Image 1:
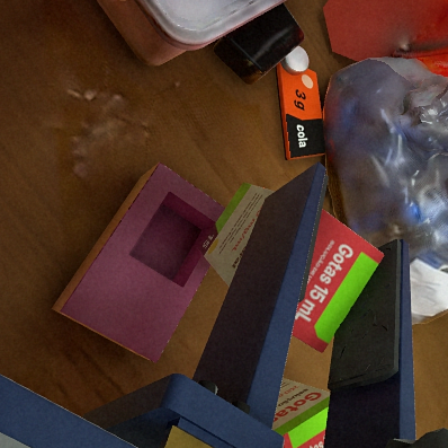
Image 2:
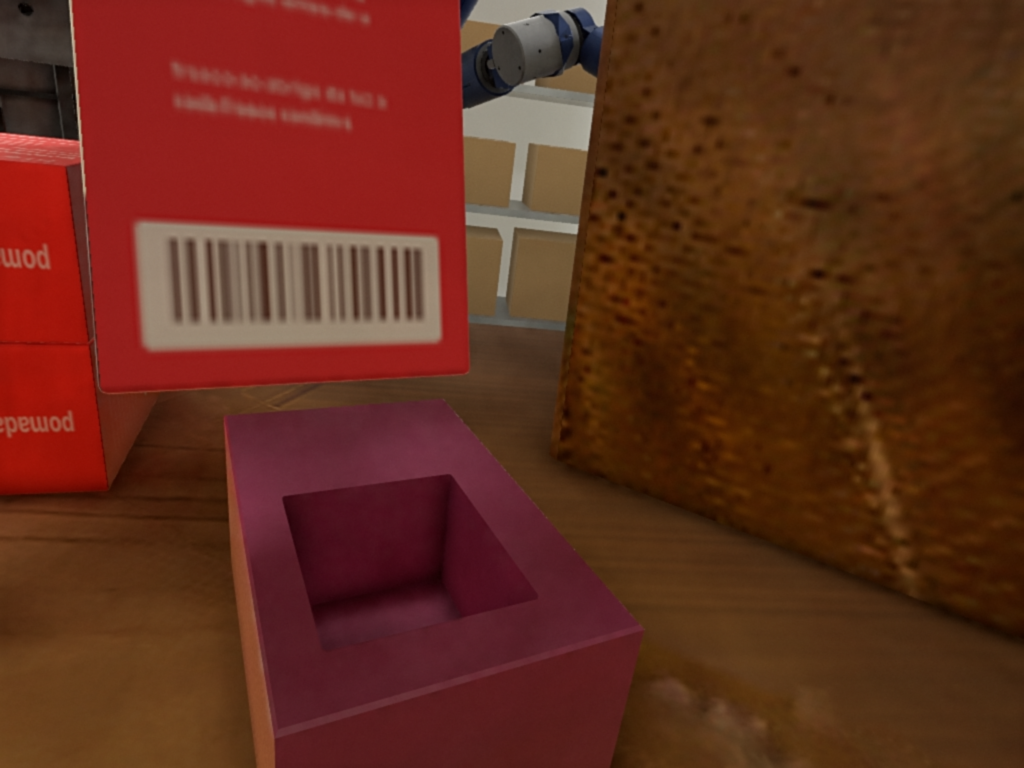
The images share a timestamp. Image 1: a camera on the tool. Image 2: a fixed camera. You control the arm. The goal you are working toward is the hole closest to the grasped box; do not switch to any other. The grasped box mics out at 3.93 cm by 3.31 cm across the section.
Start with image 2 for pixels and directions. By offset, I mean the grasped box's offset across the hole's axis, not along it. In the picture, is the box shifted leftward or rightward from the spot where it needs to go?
It's shifted leftward.
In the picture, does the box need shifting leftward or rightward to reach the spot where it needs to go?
It needs shifting rightward.
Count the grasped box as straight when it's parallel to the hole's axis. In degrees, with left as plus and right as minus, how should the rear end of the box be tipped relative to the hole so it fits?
-4.1°
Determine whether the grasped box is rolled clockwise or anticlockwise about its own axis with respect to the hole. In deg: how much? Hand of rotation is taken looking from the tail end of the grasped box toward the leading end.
0.7 deg anticlockwise
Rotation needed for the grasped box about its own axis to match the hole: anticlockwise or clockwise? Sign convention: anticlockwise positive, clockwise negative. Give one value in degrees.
-0.7
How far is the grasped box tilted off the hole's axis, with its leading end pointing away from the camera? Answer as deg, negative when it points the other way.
-18.4
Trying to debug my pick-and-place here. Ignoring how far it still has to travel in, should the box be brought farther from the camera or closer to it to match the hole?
Farther
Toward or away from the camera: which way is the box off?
Toward the camera
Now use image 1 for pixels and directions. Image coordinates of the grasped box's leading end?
[247, 233]
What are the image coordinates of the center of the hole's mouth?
[176, 238]
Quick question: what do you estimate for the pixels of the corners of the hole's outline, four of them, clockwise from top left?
[169, 190], [219, 224], [183, 287], [128, 254]
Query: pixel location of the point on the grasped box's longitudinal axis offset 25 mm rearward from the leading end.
[262, 242]
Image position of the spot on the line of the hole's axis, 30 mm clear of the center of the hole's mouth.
[195, 233]
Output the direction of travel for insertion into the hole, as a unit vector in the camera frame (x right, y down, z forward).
[-0.49, 0.17, 0.85]
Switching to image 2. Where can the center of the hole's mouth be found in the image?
[400, 543]
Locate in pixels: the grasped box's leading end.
[279, 373]
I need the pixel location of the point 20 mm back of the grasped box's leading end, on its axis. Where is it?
[271, 204]
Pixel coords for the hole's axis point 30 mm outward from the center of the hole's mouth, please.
[411, 382]
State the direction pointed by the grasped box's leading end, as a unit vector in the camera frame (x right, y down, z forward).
[0.02, 1.00, 0.08]
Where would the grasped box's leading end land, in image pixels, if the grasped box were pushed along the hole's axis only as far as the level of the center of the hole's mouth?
[283, 619]
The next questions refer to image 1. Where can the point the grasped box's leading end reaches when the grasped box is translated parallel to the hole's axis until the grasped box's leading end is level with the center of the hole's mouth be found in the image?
[218, 240]
